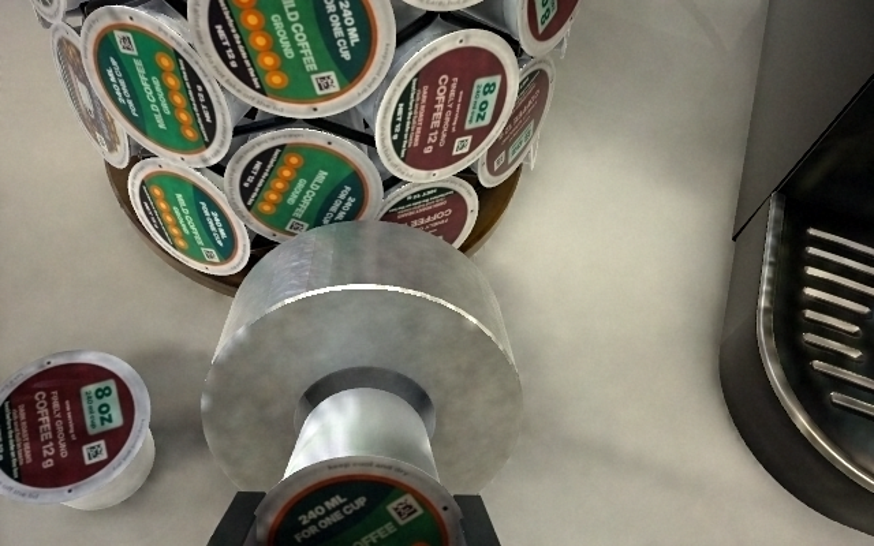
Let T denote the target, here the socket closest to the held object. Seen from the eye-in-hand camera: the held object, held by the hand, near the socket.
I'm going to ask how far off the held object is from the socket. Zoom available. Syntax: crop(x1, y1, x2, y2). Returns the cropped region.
crop(200, 266, 480, 546)
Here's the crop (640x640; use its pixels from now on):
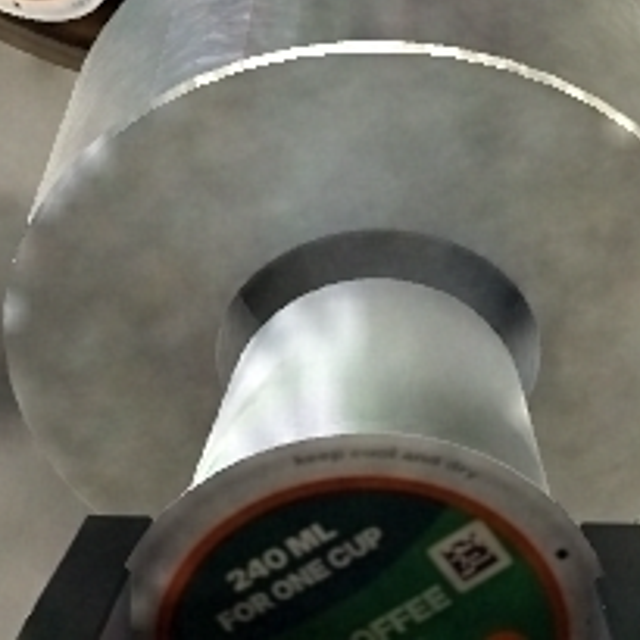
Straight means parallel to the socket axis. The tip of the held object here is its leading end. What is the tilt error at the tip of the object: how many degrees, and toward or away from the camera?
10° away from the camera
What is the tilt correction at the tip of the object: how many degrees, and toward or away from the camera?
10° toward the camera
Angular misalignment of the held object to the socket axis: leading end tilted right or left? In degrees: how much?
right, 1°
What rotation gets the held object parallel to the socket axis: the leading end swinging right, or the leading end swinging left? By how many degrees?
left, 1°
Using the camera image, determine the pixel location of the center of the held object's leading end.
(377, 397)
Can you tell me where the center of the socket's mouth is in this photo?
(379, 358)
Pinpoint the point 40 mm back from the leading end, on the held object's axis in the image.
(365, 619)
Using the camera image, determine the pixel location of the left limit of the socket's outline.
(215, 357)
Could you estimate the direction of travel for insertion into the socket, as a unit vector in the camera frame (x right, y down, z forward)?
[-0.07, -0.49, 0.87]
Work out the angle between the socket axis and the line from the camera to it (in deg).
42°
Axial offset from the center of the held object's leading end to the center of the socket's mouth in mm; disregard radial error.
6.3 mm
